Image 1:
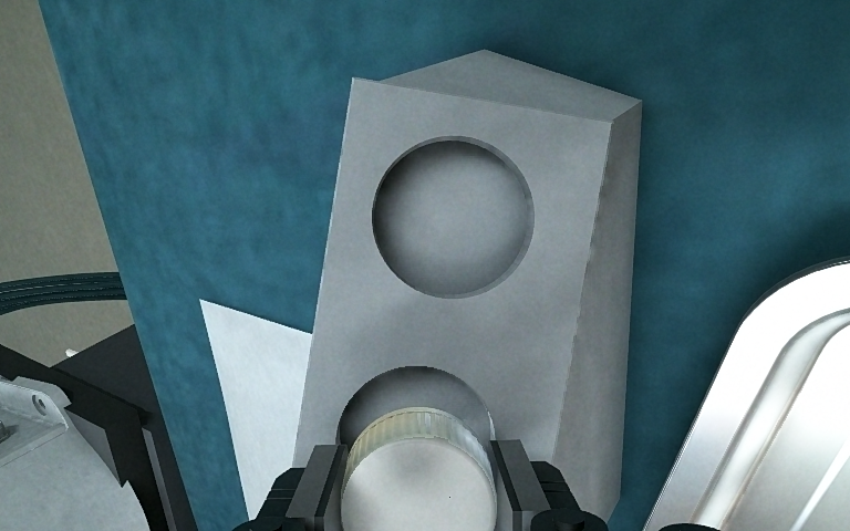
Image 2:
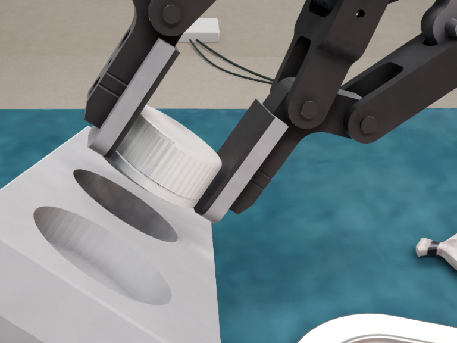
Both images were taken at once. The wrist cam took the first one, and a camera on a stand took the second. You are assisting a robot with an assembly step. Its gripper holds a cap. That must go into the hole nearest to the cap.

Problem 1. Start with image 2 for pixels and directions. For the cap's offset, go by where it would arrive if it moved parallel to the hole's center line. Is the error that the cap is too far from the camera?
No

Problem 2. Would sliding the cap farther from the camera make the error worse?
No

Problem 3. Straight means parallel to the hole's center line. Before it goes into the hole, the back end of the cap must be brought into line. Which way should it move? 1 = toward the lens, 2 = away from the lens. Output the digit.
2

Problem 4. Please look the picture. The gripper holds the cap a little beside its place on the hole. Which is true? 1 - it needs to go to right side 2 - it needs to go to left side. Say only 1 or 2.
2

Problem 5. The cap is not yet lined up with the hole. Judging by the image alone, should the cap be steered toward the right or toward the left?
Toward the left

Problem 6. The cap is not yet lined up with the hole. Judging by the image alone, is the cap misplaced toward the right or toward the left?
Toward the right
